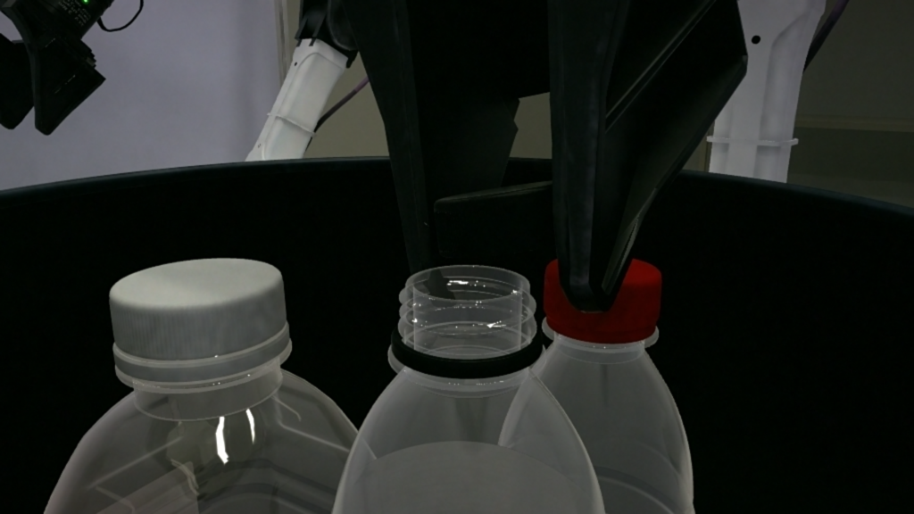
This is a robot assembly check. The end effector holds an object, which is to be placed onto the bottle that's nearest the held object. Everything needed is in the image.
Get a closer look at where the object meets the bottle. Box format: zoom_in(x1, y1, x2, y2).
zoom_in(320, 90, 680, 450)
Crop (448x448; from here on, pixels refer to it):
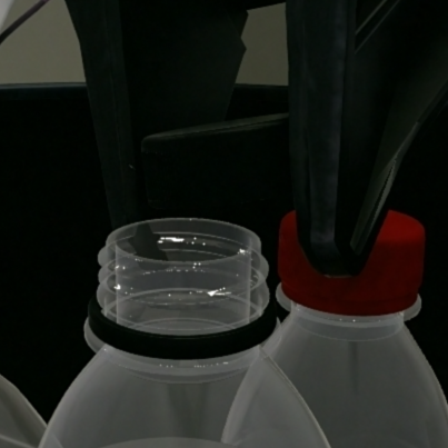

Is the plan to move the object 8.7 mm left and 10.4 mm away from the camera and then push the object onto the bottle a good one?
Not yet. That move goes the wrong way. Tilt the object's rear end 9 degrees right and 7 degrees towards the camera, pivoting on its bottom. Move the object 8.7 mm left and 10.4 mm towards the camera. Then push it straight on.

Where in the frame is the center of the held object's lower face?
(236, 191)

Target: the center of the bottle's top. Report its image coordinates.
(183, 238)

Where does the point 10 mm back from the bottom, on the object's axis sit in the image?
(228, 133)

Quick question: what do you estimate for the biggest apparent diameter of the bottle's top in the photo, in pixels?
154 px

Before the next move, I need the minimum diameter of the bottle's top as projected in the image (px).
47 px

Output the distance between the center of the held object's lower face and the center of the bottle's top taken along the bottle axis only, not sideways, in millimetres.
5.2 mm

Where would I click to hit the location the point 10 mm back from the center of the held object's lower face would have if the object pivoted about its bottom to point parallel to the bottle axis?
(237, 133)

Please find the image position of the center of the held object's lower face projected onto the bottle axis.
(183, 207)

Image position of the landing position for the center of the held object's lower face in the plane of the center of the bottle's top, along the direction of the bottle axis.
(235, 220)
